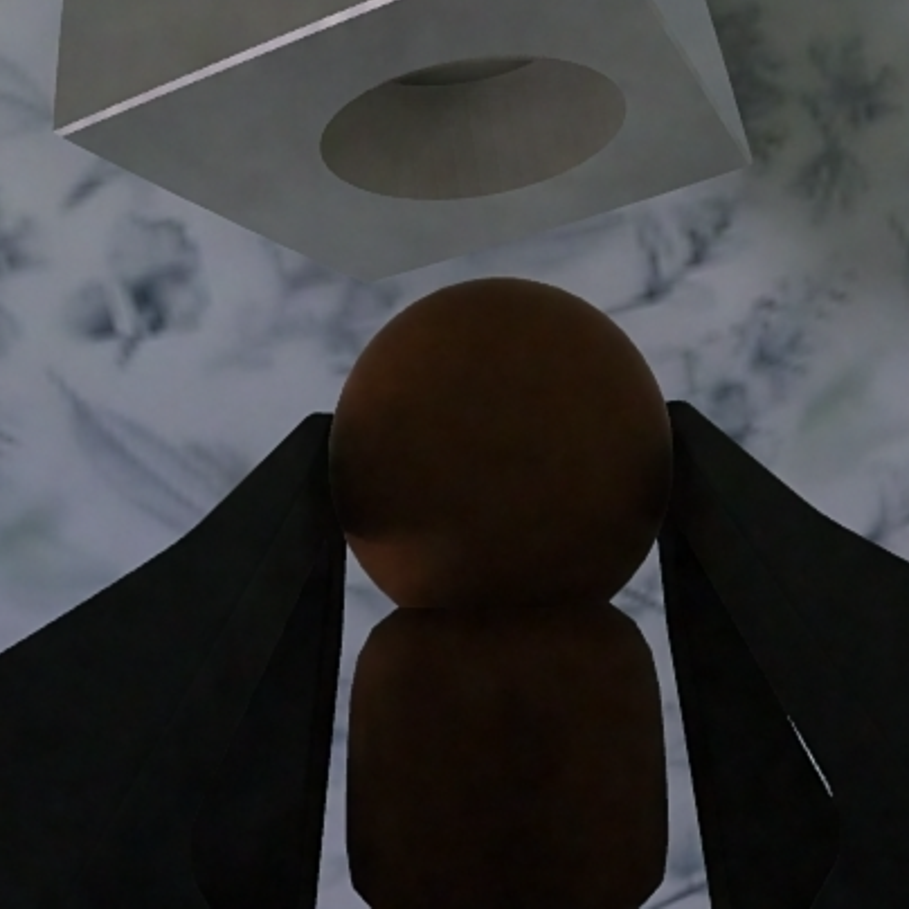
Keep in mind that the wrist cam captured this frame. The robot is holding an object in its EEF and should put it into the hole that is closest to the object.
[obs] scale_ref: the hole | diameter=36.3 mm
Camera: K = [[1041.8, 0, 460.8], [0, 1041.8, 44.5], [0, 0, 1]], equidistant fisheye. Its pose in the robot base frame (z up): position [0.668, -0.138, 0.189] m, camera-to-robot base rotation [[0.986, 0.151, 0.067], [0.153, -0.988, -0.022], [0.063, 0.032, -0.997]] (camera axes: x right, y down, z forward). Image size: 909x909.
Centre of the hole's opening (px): (474, 136)
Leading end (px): (496, 283)
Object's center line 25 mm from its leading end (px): (502, 511)
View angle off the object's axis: 74°
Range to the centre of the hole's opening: 12.3 cm
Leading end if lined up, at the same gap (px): (498, 285)
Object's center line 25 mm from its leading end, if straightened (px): (531, 507)
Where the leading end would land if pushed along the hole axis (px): (473, 133)

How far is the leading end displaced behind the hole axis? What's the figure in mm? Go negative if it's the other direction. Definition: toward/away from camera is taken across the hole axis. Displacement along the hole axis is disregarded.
-1

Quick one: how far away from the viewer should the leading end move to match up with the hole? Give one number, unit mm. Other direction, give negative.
1

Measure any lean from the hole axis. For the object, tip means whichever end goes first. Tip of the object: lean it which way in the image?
Left

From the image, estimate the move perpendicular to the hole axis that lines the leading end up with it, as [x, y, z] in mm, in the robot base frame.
[0.3, -0.4, -0.7]

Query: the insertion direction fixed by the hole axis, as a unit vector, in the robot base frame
[-0.22, 0.80, -0.55]
